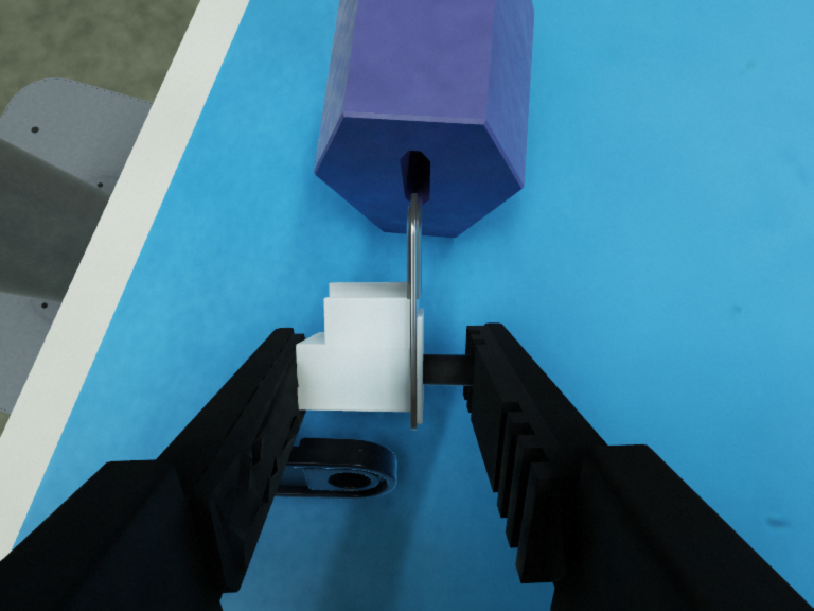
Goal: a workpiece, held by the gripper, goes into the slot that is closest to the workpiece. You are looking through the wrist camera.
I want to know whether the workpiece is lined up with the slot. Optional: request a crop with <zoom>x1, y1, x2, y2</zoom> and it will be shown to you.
<zoom>180, 0, 650, 470</zoom>
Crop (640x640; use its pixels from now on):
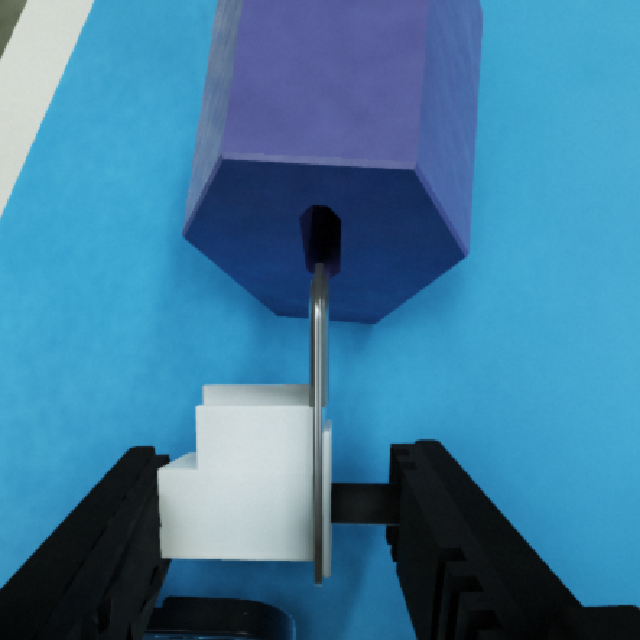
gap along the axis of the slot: 3.8 mm
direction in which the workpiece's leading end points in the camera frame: [0.00, -1.00, -0.09]
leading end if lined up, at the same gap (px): (319, 272)
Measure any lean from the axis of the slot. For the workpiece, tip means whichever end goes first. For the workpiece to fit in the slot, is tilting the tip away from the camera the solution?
Yes
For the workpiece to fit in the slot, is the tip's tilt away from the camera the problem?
No
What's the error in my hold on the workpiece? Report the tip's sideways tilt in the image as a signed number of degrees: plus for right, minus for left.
-6°
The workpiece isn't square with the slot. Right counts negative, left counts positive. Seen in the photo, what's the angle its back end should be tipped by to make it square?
6°
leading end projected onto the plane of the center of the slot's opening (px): (322, 238)
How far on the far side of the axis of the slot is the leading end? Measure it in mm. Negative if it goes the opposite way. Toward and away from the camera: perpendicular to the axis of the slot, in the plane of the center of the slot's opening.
-2.4
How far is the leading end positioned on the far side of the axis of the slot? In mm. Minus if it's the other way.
-2.4
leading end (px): (320, 264)
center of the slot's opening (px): (321, 247)
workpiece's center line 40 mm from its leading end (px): (320, 555)
